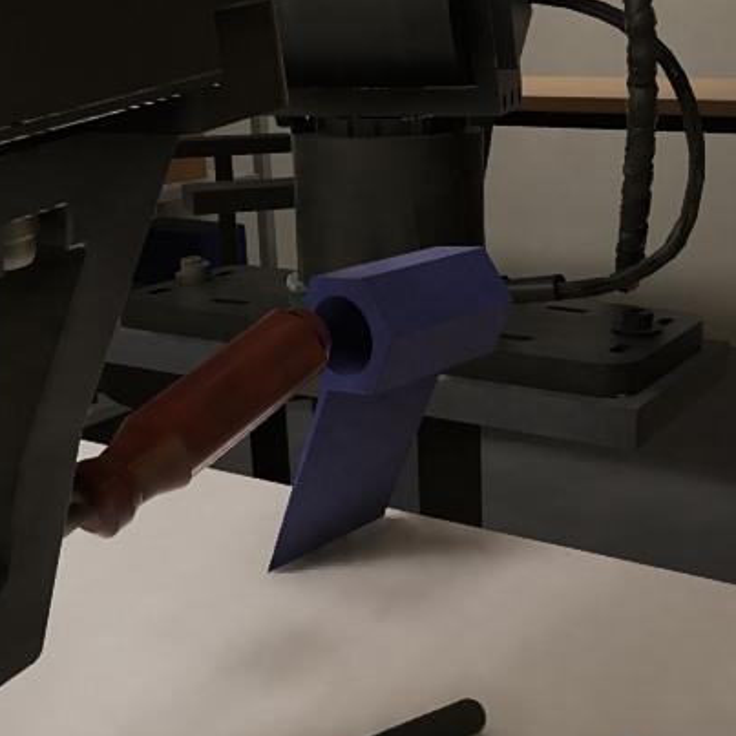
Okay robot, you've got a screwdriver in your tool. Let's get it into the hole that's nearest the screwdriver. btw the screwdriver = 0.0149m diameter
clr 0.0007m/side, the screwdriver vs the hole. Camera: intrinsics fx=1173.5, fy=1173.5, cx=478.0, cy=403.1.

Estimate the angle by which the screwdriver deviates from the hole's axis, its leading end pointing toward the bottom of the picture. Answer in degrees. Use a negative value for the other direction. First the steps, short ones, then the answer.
Leading end at (312, 330)
50 mm back along its center line: (126, 475)
If it were straight, that would be at (85, 396)
The difference has a component of 87.4 px toward the bottom of the picture
At about 6.39 px/mm, that's 87.4 / 6.39 = 13.7 mm
Its tail end leans asin(13.7 / 50) = 16° that way, so its leading end points toward the top of the picture
So: -16

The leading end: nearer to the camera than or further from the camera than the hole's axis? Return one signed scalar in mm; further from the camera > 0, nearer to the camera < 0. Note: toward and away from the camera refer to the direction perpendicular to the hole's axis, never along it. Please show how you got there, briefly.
Leading end at (312, 330), hole at (341, 336)
Gap along the axis ≈ 10.6 mm
Pushed straight in, it lands at (350, 319)
Its miss has a component of 14.2 px nearer to the camera
Scale that way ≈ 3.59 px/mm
Offset = 14.2 / 3.59 = 4.0 mm
So: -4.0
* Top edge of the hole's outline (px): (329, 296)
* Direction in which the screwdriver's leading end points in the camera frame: [0.49, -0.50, 0.72]
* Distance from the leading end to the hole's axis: 4.8 mm
